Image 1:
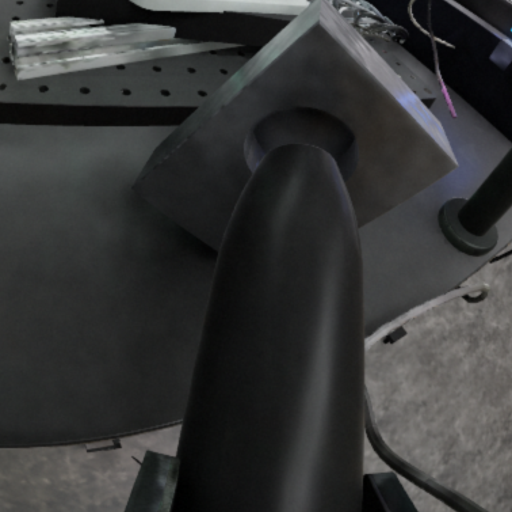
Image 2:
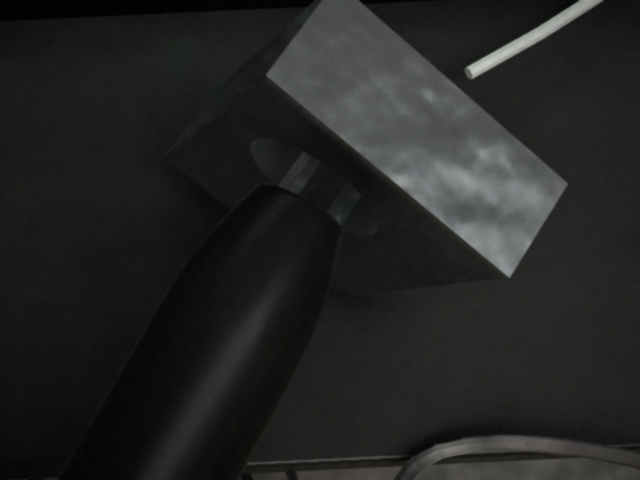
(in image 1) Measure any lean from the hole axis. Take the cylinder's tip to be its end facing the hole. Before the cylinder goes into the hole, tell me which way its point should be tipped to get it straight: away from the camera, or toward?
Away
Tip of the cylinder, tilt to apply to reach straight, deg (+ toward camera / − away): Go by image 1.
-10°
